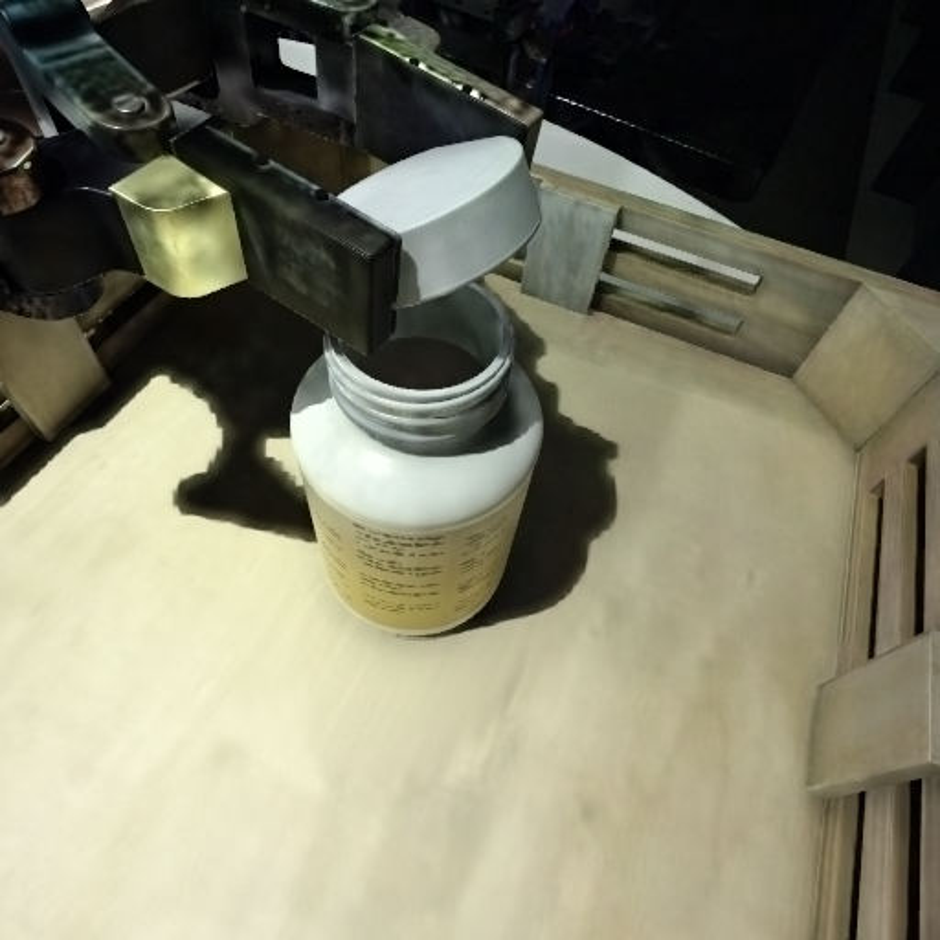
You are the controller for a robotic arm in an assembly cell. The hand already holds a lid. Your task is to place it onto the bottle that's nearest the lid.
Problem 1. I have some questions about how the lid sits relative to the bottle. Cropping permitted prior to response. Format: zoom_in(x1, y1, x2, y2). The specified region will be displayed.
zoom_in(200, 70, 570, 440)
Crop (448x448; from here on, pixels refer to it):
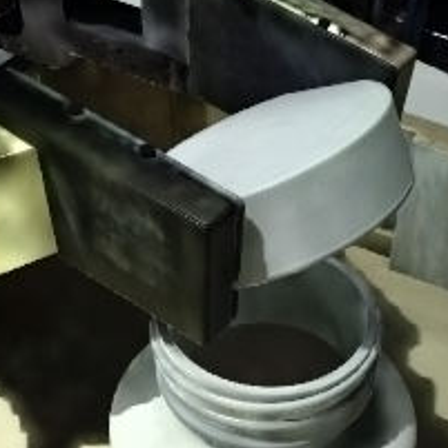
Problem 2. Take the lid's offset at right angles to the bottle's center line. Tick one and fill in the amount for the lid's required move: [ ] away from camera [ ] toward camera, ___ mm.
Toward camera, 8.5 mm
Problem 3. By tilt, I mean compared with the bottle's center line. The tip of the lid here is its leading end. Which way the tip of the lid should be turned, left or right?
It should be turned to the left.
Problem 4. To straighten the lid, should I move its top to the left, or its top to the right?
Top to the right
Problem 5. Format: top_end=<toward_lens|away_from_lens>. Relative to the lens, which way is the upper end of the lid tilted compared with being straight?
top_end=away_from_lens
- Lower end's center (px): (285, 217)
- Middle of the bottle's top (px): (270, 312)
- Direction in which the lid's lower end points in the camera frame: [0.33, 0.71, 0.63]
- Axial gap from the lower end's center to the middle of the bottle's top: 11.2 mm
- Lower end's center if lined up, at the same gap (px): (271, 254)
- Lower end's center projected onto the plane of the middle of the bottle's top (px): (283, 275)
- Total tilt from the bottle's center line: 27.8 deg
